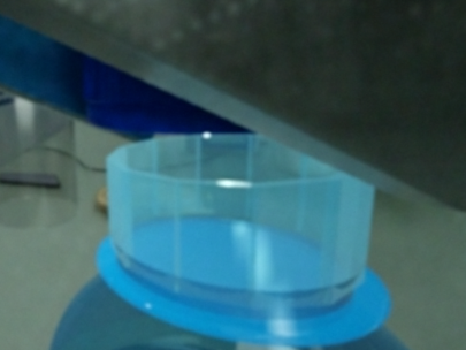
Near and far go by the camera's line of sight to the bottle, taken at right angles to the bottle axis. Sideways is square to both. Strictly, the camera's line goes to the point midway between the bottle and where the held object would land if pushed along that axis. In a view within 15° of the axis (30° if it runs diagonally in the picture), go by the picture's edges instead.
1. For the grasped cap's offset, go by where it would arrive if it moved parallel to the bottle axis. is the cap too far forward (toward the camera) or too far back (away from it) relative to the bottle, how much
too far back, 3 mm

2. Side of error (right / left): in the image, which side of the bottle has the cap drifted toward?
Left

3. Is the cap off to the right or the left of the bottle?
It's off to the left.
